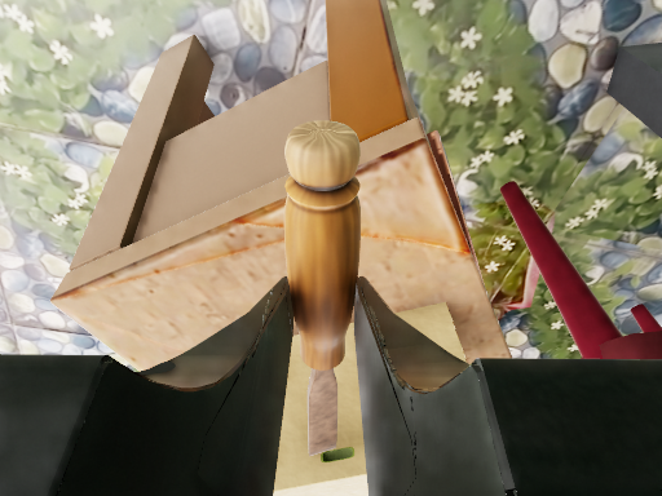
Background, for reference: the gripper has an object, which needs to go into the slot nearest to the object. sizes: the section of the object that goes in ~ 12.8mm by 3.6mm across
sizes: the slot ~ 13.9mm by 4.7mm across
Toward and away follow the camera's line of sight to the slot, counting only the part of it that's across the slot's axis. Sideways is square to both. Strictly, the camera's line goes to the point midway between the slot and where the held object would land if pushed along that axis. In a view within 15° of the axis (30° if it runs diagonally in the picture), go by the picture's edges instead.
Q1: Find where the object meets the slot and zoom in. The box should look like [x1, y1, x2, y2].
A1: [250, 360, 380, 490]
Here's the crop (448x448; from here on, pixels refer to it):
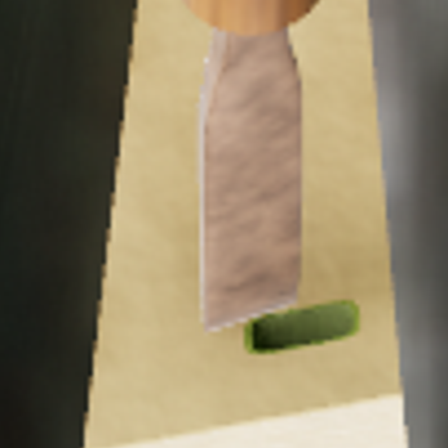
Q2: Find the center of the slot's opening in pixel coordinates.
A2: [302, 327]
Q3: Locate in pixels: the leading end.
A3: [251, 316]
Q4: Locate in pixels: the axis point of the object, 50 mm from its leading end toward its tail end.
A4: [253, 94]
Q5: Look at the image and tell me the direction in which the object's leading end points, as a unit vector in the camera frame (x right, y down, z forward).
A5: [-0.02, 0.77, 0.64]
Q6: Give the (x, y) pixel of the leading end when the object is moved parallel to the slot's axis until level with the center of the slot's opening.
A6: [259, 331]
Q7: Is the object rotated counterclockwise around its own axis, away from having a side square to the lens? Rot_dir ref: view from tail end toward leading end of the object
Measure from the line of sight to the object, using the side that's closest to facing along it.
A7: yes
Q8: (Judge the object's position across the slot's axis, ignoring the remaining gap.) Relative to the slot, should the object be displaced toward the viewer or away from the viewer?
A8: Toward the viewer
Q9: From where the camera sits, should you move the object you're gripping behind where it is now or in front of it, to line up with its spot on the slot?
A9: In front
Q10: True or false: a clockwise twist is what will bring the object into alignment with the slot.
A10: True
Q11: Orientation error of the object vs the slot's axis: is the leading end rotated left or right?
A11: left
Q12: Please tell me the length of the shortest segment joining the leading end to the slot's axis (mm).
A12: 6 mm
